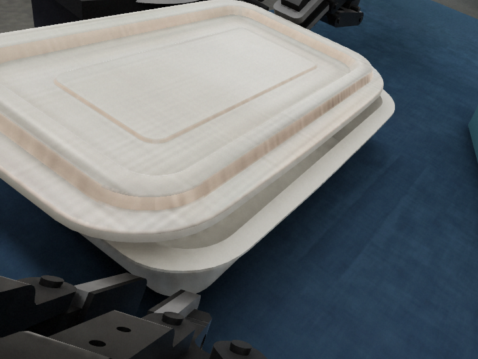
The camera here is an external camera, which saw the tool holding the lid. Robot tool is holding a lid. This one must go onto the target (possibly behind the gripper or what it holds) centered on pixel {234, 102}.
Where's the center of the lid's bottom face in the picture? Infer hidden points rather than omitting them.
(210, 77)

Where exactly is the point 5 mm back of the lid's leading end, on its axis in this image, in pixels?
(211, 68)

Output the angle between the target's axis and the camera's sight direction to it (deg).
58°

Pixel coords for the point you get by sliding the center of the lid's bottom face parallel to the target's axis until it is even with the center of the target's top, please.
(207, 100)

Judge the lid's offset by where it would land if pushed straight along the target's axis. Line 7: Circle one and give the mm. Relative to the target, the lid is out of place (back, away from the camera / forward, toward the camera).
Forward, toward the camera, 1.5 mm

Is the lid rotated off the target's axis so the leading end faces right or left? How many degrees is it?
left, 1°

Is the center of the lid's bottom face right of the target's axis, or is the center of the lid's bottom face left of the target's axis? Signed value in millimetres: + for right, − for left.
-13.0
